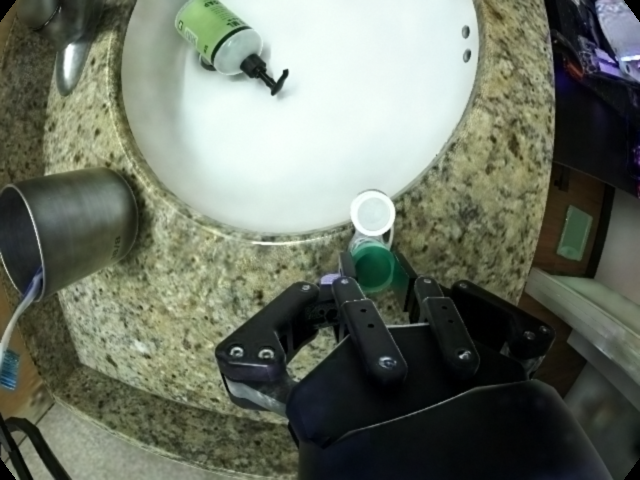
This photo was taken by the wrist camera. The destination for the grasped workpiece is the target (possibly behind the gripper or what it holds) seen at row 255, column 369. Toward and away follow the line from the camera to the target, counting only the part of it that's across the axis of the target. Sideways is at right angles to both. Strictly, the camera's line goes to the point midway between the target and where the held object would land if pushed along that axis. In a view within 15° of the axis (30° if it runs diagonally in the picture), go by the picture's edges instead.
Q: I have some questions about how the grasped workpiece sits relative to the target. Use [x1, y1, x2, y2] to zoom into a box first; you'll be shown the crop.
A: [310, 200, 410, 300]
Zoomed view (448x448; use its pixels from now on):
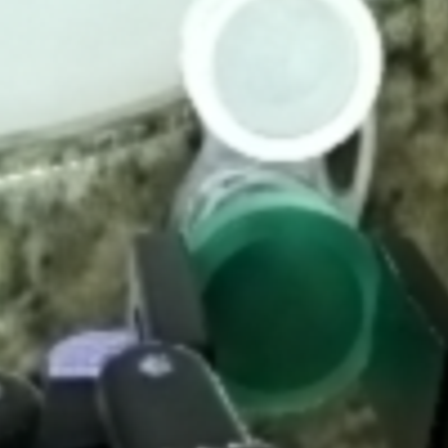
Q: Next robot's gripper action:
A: Shift the grasped workpiece 2.2 mm to the right and 1.6 mm further from the camera. Then guide it straight on.
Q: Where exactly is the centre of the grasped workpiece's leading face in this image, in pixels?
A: (270, 292)
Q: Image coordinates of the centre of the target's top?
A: (265, 250)
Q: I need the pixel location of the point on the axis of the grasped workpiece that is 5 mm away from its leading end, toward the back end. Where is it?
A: (276, 305)
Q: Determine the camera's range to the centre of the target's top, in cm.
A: 19.4 cm
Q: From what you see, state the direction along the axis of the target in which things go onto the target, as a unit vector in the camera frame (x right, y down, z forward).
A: [0.00, -0.26, 0.96]
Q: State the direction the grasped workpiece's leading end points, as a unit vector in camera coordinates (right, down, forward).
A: [0.01, -0.26, 0.96]
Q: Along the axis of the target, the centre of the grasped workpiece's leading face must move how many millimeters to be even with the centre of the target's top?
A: 20.2 mm
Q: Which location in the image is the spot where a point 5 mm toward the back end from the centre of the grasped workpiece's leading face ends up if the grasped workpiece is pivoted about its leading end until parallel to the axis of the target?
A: (276, 305)
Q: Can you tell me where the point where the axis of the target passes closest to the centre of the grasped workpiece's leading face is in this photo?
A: (288, 294)
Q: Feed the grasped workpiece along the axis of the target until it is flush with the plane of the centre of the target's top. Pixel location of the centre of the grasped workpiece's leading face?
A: (248, 248)
